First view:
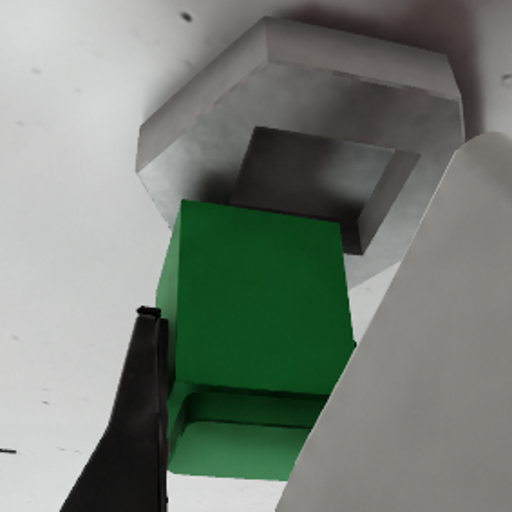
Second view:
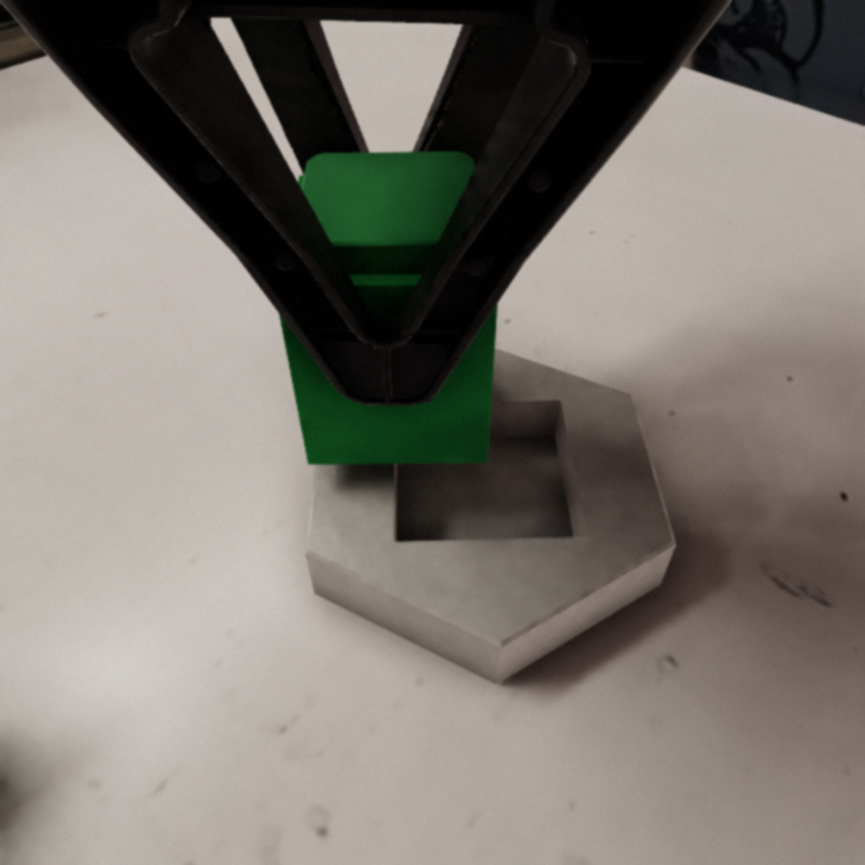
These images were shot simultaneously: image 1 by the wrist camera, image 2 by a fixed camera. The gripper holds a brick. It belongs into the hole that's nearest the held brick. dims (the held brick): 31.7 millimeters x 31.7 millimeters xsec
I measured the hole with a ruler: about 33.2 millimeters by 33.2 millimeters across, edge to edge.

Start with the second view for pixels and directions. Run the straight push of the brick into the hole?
Not yet. Shift the brick 15.8 mm right and 11.0 mm to the near side. Then guide it straight in.

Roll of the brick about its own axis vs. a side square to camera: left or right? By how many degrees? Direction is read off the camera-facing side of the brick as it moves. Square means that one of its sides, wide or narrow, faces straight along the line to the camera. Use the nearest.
Left, 4°

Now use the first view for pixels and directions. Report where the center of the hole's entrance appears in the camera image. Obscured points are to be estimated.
[314, 197]

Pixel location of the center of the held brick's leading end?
[242, 259]

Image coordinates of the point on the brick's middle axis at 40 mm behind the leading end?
[247, 437]

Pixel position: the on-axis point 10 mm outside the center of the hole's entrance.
[319, 236]

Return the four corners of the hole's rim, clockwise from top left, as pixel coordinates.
[254, 125], [422, 154], [362, 256], [217, 238]

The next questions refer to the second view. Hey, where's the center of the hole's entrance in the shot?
[483, 465]

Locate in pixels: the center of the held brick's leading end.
[399, 401]

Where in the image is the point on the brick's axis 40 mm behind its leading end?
[389, 212]

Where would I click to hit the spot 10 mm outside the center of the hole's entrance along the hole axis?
[486, 428]

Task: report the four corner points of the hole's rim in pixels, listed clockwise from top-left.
[394, 404], [560, 400], [587, 536], [393, 541]

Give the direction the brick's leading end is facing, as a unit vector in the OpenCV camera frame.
[0.01, 0.69, 0.73]

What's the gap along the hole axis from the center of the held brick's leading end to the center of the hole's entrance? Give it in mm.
5.7 mm

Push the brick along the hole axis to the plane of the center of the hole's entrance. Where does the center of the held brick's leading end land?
[400, 422]

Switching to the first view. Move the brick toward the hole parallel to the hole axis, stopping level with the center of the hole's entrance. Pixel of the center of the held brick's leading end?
[241, 237]
